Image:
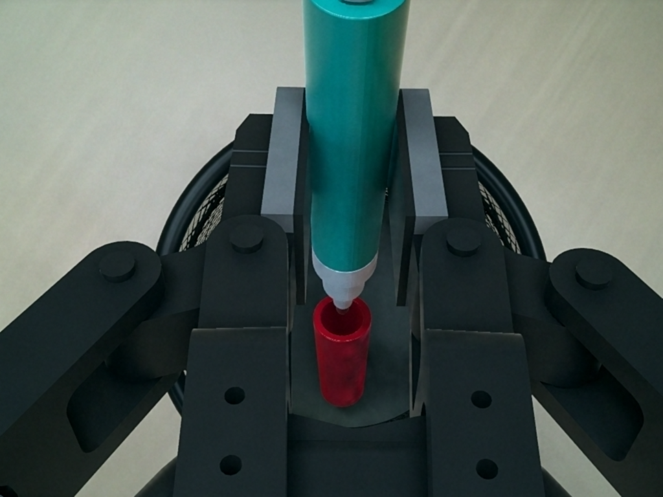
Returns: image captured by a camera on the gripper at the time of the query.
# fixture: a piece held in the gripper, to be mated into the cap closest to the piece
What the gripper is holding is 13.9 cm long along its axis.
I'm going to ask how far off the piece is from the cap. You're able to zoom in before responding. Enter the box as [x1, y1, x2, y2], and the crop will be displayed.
[290, 200, 420, 330]
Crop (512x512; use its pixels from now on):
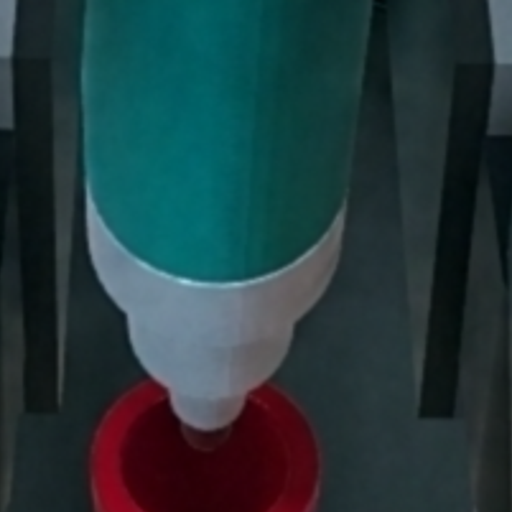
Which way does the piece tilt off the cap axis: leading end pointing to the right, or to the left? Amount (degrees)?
left, 1°
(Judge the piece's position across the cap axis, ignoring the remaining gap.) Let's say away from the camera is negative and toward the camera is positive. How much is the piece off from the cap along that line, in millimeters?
-1.0 mm
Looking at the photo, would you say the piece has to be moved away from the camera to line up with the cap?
No
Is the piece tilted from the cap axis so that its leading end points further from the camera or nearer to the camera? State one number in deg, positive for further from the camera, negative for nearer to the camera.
+12
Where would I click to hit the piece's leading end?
(205, 433)
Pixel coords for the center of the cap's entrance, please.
(205, 459)
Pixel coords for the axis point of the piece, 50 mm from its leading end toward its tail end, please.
(219, 117)
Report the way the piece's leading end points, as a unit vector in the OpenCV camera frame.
[0.00, 0.44, 0.90]
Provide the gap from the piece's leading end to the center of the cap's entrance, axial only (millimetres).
1.9 mm
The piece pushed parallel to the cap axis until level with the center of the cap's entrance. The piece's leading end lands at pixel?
(205, 447)
